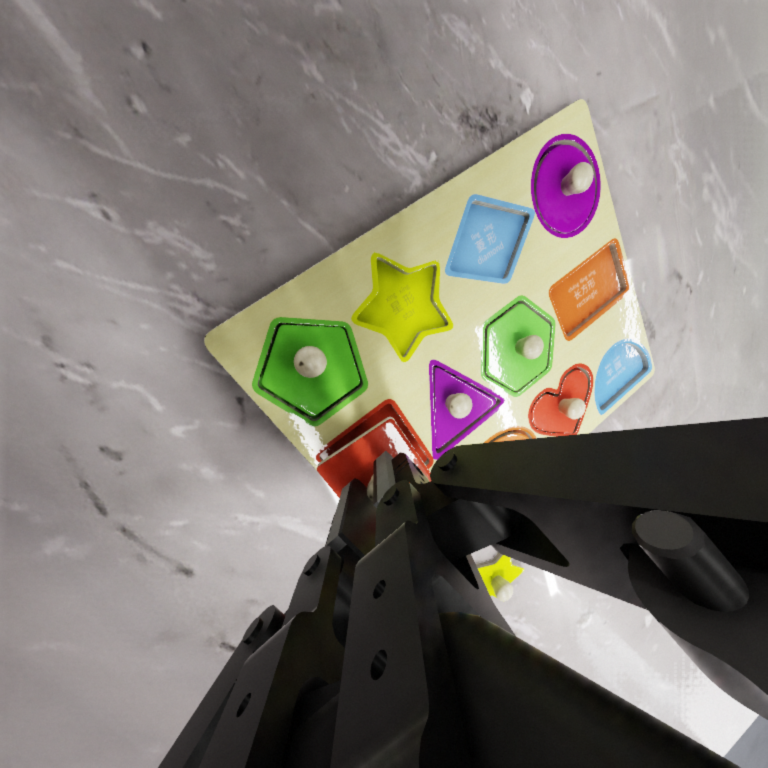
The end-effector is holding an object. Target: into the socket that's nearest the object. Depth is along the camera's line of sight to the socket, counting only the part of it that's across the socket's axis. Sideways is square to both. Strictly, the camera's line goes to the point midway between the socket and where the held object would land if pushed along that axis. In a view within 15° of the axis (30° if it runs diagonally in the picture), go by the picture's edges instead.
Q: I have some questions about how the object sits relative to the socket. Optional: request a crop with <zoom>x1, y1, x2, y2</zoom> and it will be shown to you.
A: <zoom>280, 320, 500, 540</zoom>
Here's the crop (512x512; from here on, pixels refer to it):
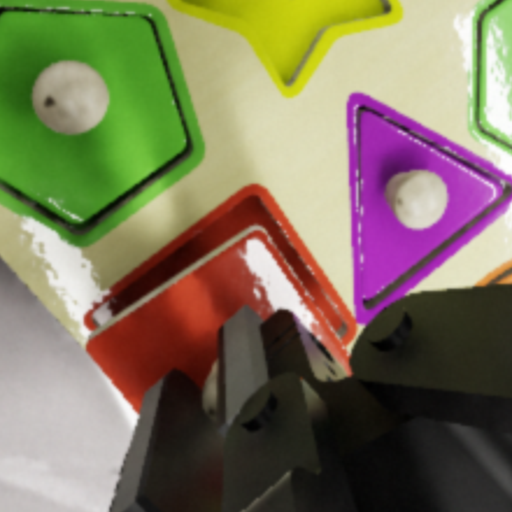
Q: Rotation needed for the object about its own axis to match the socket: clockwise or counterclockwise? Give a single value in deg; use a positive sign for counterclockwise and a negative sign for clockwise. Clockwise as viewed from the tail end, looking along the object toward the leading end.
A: 0
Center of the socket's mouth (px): (229,324)
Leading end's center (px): (228,355)
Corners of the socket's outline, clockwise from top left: (85,317), (255,189), (352,331), (204,452)
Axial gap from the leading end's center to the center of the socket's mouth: 11.0 mm
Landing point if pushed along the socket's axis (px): (215,330)
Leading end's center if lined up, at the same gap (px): (243,348)
